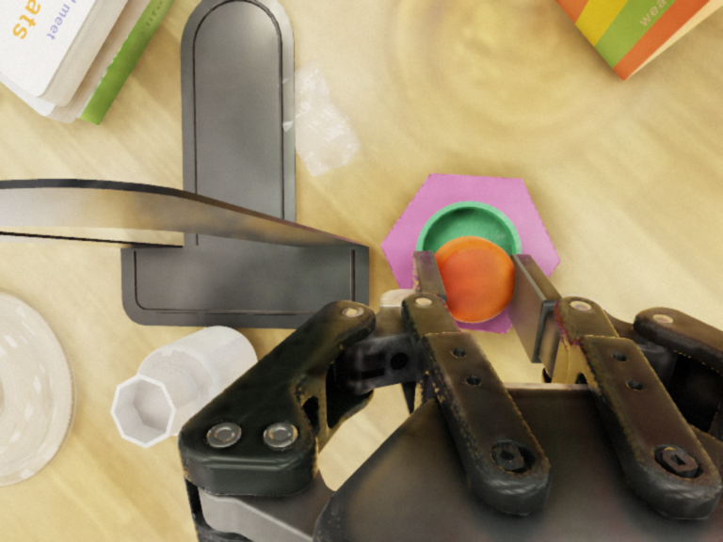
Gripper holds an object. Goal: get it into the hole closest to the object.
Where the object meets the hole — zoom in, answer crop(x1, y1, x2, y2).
crop(360, 170, 580, 390)
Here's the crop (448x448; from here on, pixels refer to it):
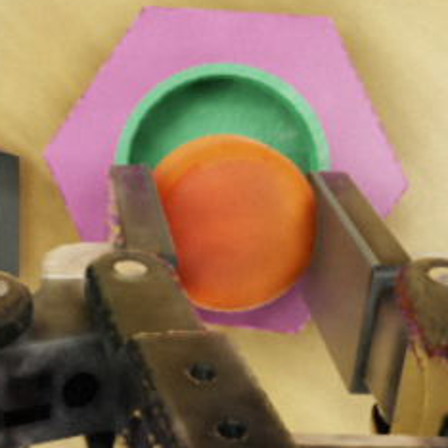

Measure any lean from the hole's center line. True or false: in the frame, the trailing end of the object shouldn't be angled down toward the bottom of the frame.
True

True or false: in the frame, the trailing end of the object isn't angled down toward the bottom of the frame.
False

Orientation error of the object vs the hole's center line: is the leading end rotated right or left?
left

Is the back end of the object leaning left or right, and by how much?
Right, 10°

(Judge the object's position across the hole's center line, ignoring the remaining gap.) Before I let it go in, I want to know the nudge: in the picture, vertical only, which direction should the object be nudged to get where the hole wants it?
Up

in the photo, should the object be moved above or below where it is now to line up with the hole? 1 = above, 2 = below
1
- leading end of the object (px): (219, 215)
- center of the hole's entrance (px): (220, 169)
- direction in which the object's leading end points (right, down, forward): [0.00, -0.22, 0.98]
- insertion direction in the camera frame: [0.17, -0.04, 0.98]
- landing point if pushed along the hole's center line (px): (216, 213)
